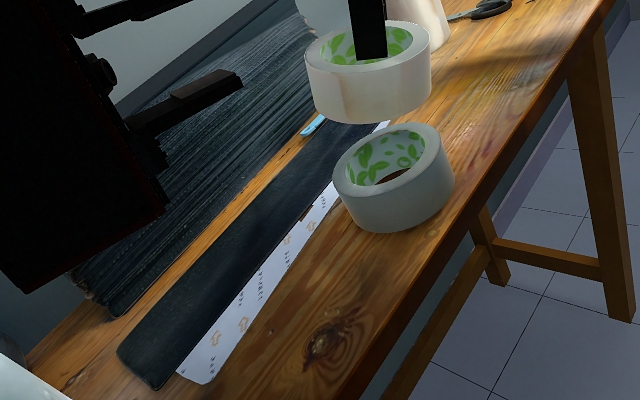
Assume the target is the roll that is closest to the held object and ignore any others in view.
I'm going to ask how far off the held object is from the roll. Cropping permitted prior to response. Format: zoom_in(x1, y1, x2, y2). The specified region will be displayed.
zoom_in(290, 10, 540, 260)
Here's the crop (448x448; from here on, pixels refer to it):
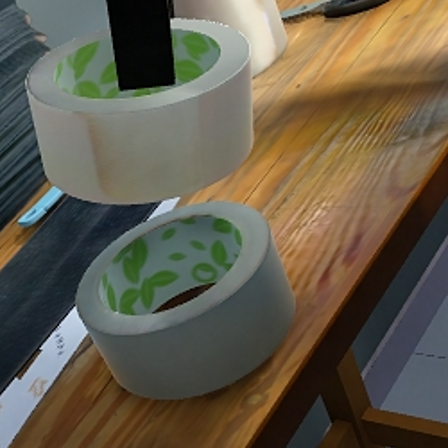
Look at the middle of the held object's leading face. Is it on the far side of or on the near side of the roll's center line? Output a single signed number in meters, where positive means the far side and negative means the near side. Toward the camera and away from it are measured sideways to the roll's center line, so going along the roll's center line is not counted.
+0.0296
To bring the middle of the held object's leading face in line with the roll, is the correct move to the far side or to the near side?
Near side
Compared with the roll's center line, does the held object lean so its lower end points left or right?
Left
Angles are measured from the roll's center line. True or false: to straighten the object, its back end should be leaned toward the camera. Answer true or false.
false
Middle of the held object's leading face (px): [146, 149]
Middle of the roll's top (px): [168, 263]
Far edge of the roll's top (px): [148, 218]
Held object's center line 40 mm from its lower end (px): [137, 72]
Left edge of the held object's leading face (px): [44, 172]
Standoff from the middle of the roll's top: 0.0486 m
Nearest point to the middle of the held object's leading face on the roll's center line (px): [130, 185]
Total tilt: 17°
